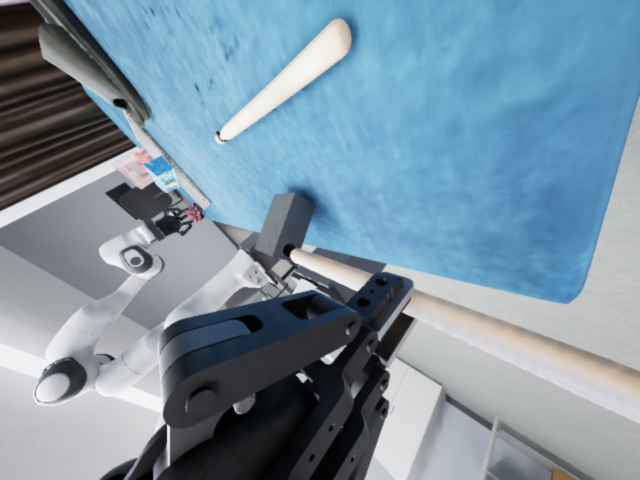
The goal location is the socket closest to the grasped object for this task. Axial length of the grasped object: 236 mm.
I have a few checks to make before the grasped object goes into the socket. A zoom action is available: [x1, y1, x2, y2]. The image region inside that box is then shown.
[260, 180, 360, 280]
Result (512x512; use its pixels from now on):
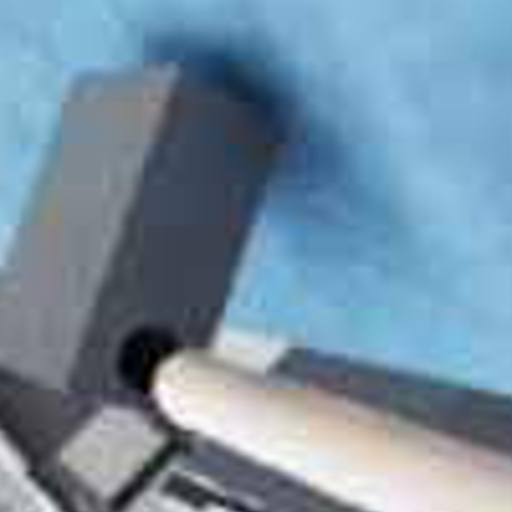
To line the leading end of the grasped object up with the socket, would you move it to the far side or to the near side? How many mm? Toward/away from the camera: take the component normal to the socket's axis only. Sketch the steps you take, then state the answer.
Leading end at (177, 380), socket at (149, 359)
Gap along the axis ≈ 19.7 mm
Pushed straight in, it lands at (128, 363)
Its miss has a component of 18.8 px to the near side
Scale that way ≈ 3.87 px/mm
Offset = 18.8 / 3.87 = 4.9 mm
So: 4.9 mm to the far side
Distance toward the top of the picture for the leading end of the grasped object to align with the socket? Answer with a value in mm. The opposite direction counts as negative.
+2.4
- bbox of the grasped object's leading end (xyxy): [151, 350, 202, 409]
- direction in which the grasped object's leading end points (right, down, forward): [-0.63, -0.16, 0.76]
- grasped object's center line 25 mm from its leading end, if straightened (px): (250, 405)
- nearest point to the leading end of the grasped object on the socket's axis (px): (199, 375)
